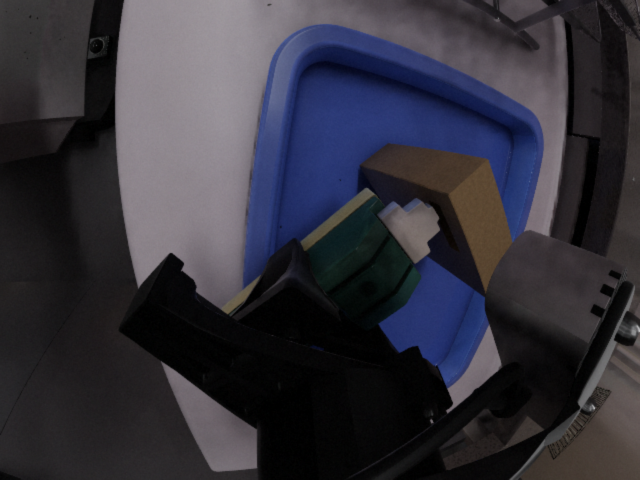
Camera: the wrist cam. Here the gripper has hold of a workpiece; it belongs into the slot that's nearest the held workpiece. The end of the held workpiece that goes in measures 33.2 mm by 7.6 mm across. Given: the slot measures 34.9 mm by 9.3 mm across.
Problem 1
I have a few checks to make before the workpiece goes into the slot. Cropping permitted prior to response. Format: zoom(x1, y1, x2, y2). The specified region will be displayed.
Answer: zoom(260, 90, 510, 340)
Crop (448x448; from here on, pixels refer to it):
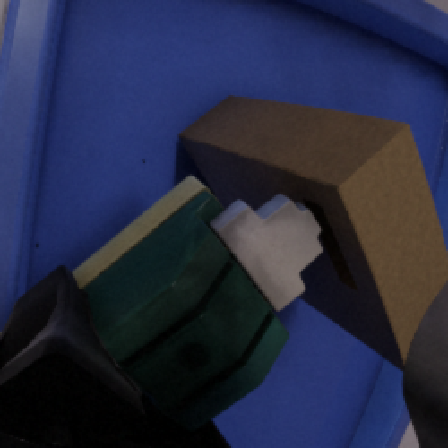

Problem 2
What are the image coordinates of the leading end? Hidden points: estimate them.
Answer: (310, 215)

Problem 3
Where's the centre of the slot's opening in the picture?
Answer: (332, 246)

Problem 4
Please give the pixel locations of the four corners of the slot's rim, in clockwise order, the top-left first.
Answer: (301, 197), (320, 205), (358, 292), (340, 281)

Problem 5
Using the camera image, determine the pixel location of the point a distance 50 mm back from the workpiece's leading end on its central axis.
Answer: (172, 326)

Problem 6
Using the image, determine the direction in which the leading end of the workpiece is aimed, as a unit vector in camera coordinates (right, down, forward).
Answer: [0.76, -0.62, -0.17]

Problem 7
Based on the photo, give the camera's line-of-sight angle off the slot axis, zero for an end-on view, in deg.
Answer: 70°

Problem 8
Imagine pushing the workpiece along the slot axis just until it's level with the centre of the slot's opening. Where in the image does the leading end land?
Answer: (317, 209)

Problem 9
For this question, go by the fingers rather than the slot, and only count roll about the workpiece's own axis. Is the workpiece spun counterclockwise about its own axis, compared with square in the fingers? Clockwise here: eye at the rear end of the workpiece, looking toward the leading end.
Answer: yes

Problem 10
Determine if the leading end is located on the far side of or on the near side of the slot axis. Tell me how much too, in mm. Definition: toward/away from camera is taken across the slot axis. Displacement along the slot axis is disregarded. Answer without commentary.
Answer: near side, 10.3 mm

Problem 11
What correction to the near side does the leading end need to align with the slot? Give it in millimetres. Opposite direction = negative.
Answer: -10.3

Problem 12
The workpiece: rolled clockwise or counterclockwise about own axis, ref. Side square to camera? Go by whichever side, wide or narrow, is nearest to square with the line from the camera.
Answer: clockwise

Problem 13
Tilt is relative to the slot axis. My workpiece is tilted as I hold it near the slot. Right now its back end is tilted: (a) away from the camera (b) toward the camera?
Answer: a

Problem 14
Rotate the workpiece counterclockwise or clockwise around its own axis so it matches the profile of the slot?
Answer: clockwise
